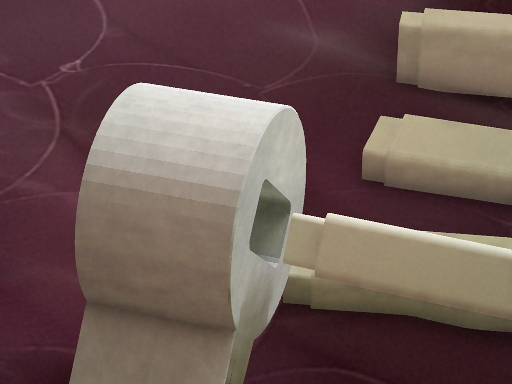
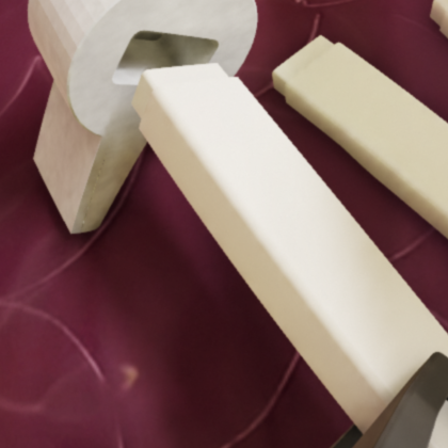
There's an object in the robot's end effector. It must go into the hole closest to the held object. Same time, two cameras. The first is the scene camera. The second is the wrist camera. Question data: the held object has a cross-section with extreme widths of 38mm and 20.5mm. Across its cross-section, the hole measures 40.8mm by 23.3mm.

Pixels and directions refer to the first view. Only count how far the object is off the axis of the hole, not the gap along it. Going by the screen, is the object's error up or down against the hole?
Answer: The error is down on the screen.
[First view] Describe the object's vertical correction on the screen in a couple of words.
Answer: Move it up
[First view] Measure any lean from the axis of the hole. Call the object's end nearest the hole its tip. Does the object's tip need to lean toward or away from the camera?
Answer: It needs to lean away from the camera.
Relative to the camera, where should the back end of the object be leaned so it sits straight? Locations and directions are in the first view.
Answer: Toward the camera
